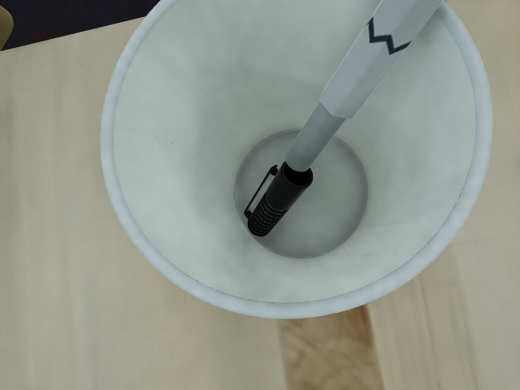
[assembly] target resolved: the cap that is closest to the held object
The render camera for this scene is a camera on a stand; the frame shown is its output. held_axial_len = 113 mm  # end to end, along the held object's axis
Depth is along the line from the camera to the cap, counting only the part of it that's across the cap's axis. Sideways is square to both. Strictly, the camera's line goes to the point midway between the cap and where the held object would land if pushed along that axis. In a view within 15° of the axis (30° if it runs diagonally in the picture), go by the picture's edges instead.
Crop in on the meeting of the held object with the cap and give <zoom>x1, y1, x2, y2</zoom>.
<zoom>230, 100, 370, 240</zoom>
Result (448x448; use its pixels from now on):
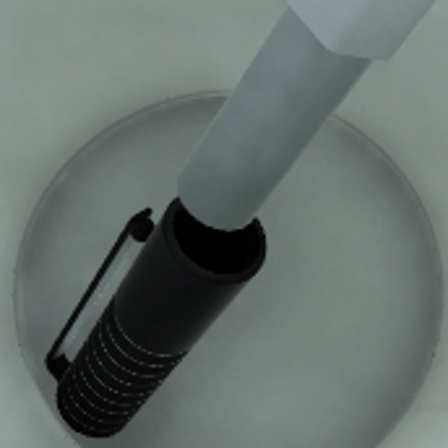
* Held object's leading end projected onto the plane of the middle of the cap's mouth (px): (183,242)
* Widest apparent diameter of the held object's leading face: 87 px
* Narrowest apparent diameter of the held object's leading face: 61 px
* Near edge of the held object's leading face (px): (198,220)
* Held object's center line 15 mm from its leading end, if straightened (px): (277,106)
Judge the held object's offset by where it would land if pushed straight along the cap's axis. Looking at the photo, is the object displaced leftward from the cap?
Yes
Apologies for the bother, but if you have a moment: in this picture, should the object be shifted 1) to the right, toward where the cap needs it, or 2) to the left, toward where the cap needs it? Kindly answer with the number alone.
1
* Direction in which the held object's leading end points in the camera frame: [-0.34, 0.52, 0.78]
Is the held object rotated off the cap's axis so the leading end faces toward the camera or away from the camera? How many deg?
4 degrees toward
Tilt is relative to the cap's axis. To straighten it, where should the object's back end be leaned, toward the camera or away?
It should be leaned toward the camera.
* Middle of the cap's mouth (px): (216,233)
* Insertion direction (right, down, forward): [-0.30, 0.47, 0.83]
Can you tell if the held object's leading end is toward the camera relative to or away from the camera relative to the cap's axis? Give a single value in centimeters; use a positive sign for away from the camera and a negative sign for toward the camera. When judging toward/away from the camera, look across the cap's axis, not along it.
-0.37
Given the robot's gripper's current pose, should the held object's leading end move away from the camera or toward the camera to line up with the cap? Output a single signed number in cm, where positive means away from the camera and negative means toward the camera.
0.37
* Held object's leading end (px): (216,194)
